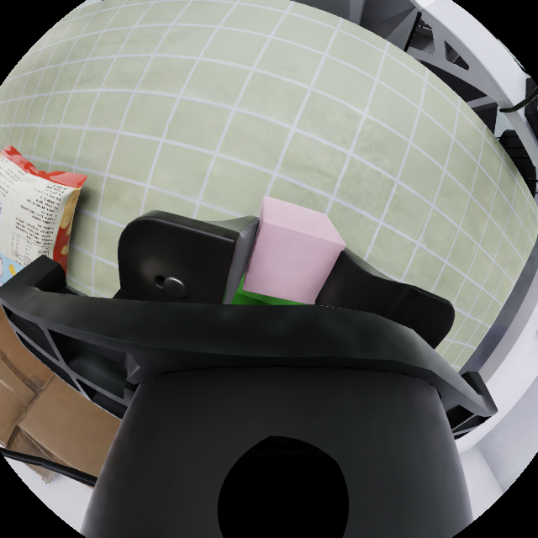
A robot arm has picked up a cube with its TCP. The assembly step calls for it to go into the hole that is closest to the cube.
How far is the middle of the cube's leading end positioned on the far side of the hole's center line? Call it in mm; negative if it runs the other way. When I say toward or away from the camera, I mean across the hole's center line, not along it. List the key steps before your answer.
Leading end at (277,276), hole at (255,313)
Gap along the axis ≈ 23.9 mm
Pushed straight in, it lands at (261,314)
Its miss has a component of 2.4 px away from the camera
Scale that way ≈ 0.88 px/mm
Offset = 2.4 / 0.88 = 2.7 mm
=> 2.7
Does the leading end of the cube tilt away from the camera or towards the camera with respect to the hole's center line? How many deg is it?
15 deg away
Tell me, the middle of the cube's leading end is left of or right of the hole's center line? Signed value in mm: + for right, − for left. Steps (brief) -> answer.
Leading end at (277,276), hole at (255,313)
Gap along the axis ≈ 23.9 mm
Pushed straight in, it lands at (261,314)
Its miss has a component of 6.4 px right
Scale that way ≈ 1.81 px/mm
Offset = 6.4 / 1.81 = 3.5 mm
=> 3.5
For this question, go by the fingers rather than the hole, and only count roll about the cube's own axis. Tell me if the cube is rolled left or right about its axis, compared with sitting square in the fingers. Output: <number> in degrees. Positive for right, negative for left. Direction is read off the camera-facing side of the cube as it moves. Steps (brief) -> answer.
Across its leading end, its midline runs from (244,269) to (308,283)
Square in the fingers, that would run from (245,266) to (309,286)
So it's rolled about 6° right
=> 6
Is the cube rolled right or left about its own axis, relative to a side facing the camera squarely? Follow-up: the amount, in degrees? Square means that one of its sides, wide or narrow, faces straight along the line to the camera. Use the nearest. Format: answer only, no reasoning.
15 deg right
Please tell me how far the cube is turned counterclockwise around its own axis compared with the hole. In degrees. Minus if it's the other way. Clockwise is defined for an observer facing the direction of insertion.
5
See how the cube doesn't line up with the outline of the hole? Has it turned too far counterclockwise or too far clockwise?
counterclockwise
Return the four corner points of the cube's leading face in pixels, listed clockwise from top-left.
(247,251), (304,265), (314,306), (241,291)
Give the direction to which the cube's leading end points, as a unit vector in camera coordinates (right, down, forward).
[-0.28, 0.79, 0.54]
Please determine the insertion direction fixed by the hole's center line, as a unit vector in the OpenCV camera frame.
[-0.36, 0.88, 0.30]
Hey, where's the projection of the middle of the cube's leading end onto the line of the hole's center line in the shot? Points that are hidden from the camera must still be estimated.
(270,275)
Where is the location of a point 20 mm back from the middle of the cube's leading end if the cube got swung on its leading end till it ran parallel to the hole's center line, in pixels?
(292,241)
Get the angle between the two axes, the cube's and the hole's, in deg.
15
